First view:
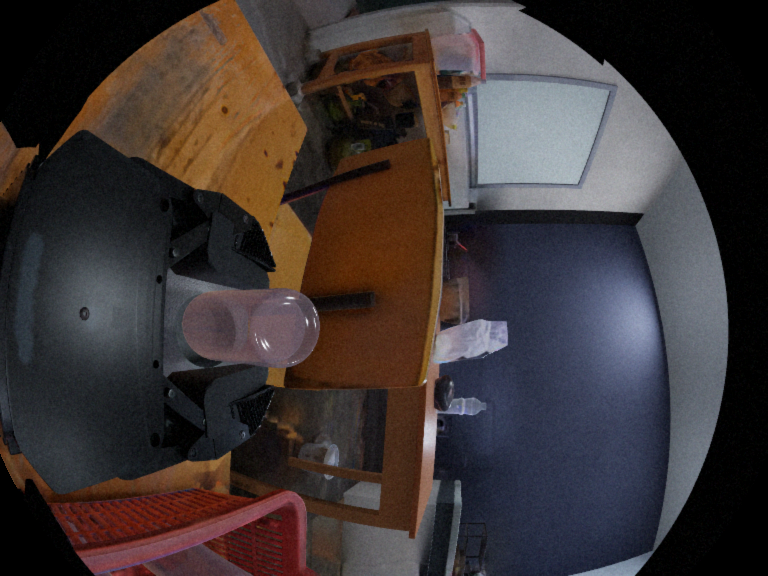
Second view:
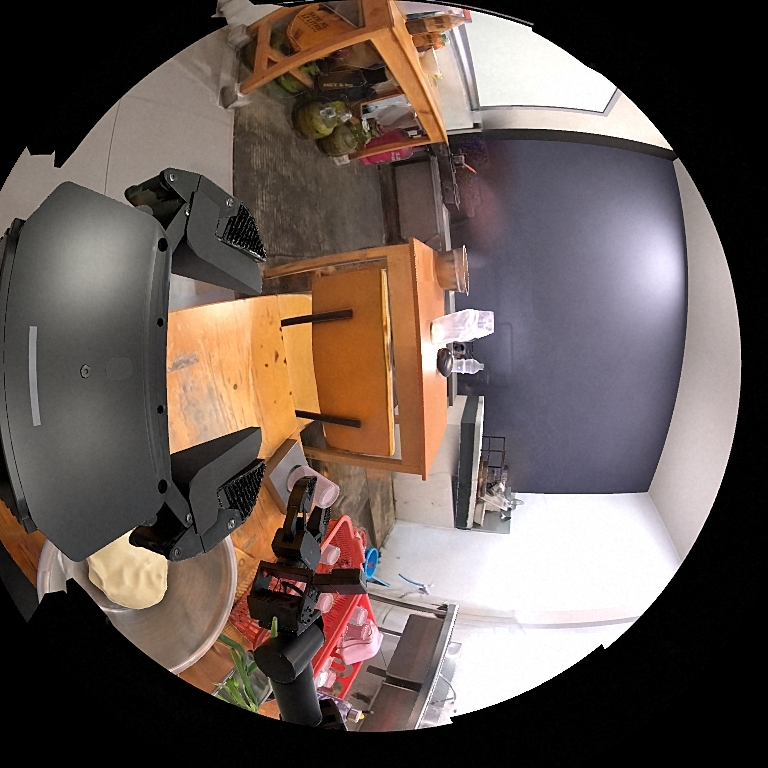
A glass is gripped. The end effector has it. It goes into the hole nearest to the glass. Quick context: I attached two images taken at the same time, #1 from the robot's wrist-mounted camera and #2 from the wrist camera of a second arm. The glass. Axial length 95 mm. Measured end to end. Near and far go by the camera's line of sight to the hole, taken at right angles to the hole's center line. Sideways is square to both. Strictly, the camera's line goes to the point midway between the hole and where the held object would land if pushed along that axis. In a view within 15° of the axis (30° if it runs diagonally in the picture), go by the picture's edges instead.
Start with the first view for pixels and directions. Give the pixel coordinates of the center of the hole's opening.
(208, 332)
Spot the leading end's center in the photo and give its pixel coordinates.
(218, 325)
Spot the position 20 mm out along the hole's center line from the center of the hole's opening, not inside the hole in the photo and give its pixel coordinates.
(224, 333)
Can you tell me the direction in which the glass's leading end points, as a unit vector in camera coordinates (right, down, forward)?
[-0.86, 0.07, 0.51]
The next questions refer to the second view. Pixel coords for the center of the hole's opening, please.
(295, 479)
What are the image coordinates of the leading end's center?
(299, 478)
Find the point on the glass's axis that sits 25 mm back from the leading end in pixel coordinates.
(307, 483)
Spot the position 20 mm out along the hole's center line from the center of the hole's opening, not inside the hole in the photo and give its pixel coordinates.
(303, 481)
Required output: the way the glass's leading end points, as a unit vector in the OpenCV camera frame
[-0.80, -0.19, 0.56]
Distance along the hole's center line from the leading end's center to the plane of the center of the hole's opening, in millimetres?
12.7 mm
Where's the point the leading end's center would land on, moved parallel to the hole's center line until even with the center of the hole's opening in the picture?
(294, 477)
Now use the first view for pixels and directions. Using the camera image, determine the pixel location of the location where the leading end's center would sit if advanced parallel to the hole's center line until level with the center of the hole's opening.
(208, 324)
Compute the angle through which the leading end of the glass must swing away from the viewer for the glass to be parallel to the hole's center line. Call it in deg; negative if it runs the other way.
-17
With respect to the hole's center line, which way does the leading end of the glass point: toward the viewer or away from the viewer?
away
